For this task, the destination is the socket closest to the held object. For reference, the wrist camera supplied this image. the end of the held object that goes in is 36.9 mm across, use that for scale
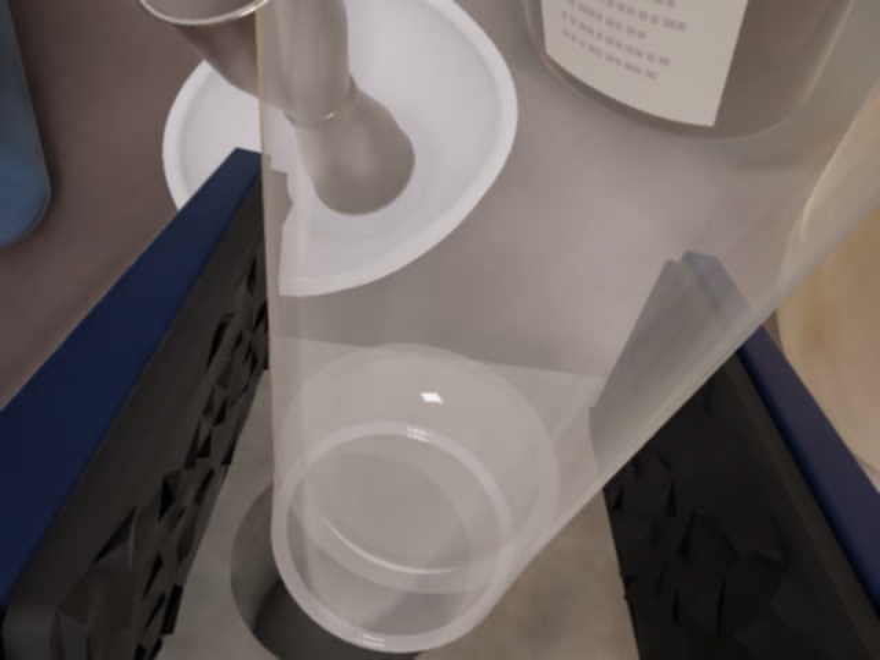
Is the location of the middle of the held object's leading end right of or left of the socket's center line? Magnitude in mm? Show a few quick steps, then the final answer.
Leading end at (395, 527), socket at (352, 551)
Gap along the axis ≈ 19.5 mm
Pushed straight in, it lands at (388, 588)
Its miss has a component of 38.1 px right
Scale that way ≈ 6.16 px/mm
Offset = 38.1 / 6.16 = 6.2 mm
Answer: 6.2 mm right
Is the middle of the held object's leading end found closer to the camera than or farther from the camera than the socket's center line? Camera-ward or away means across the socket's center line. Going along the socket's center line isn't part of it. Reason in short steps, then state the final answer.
Leading end at (395, 527), socket at (352, 551)
Gap along the axis ≈ 19.5 mm
Pushed straight in, it lands at (388, 588)
Its miss has a component of 35.3 px closer to the camera
Scale that way ≈ 5.87 px/mm
Offset = 35.3 / 5.87 = 6.0 mm
Answer: closer
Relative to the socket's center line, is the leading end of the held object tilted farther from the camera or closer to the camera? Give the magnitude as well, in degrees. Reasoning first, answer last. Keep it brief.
Leading end at (395, 527)
50 mm back along its center line: (492, 270)
If it were straight, that would be at (424, 249)
The difference has a component of 13.6 px closer to the camera
At about 7.2 px/mm, that's 13.6 / 7.2 = 1.9 mm
Its tail end leans asin(1.9 / 50) = 2° that way, so its leading end points farther from the camera
Answer: 2° farther
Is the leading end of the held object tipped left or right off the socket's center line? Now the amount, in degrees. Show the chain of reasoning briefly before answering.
Leading end at (395, 527)
50 mm back along its center line: (492, 270)
If it were straight, that would be at (424, 249)
The difference has a component of 67.7 px right
At about 11.18 px/mm, that's 67.7 / 11.18 = 6.1 mm
Its tail end leans asin(6.1 / 50) = 7° that way, so its leading end points left
Answer: 7° left
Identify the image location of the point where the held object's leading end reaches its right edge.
(511, 538)
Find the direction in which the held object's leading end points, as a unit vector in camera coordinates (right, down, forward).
[-0.22, 0.66, 0.72]
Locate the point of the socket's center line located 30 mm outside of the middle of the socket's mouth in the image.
(354, 446)
